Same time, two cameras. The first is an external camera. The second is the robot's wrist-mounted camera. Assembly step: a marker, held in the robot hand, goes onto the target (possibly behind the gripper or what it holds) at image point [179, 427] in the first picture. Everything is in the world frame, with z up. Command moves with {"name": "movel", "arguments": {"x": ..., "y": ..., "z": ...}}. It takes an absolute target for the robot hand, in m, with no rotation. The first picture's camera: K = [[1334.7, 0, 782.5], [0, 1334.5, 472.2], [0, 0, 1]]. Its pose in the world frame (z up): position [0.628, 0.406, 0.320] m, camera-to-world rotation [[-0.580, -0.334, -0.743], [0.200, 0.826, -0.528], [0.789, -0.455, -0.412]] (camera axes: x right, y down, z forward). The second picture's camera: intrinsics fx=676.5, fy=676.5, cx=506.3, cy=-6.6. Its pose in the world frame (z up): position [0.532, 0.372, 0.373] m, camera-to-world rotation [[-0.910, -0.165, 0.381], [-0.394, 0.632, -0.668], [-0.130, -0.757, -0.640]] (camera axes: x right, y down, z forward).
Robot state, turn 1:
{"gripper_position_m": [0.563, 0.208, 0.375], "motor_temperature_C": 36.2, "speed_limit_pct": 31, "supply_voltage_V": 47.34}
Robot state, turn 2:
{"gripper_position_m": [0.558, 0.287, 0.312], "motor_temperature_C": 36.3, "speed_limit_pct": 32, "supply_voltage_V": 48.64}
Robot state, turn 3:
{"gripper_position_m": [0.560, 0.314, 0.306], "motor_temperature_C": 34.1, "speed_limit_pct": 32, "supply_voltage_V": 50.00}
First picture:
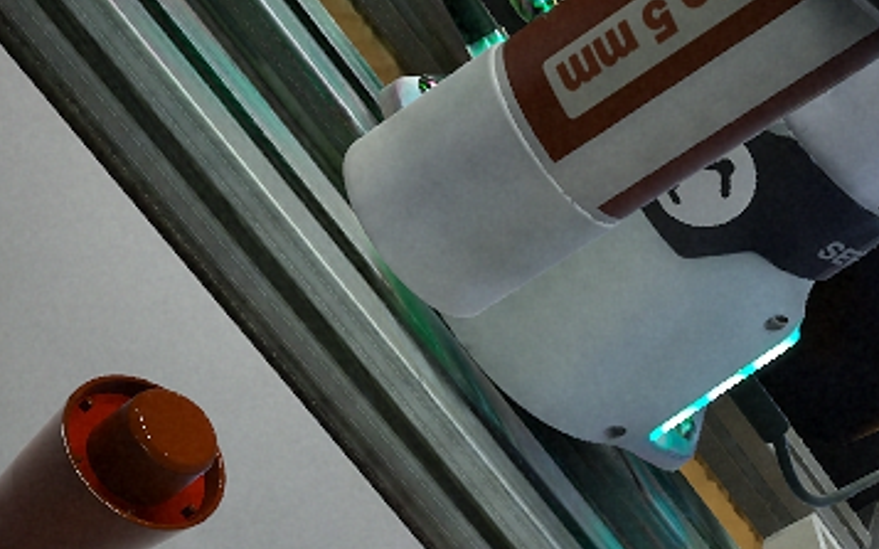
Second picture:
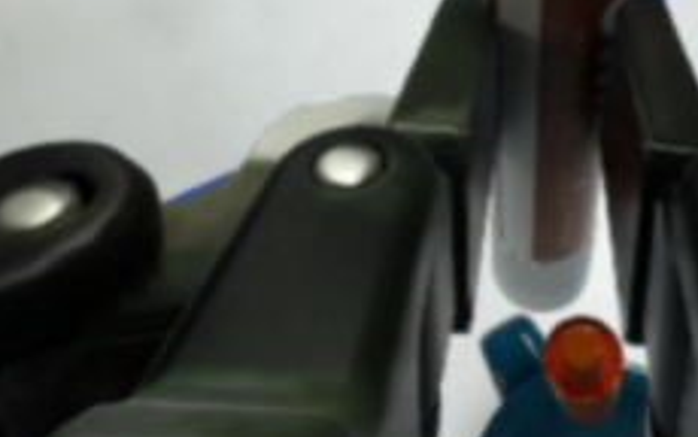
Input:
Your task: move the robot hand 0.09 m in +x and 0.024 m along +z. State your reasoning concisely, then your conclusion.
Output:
Now at [0.560, 0.314, 0.306]
Move by [0.090, 0.000, 0.024]
x: 0.560 + 0.090 = 0.650
y: 0.314 + 0.000 = 0.314
z: 0.306 + 0.024 = 0.330
Answer: {"name": "movel", "arguments": {"x": 0.650, "y": 0.314, "z": 0.330}}

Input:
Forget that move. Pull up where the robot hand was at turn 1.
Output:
[0.563, 0.208, 0.375]
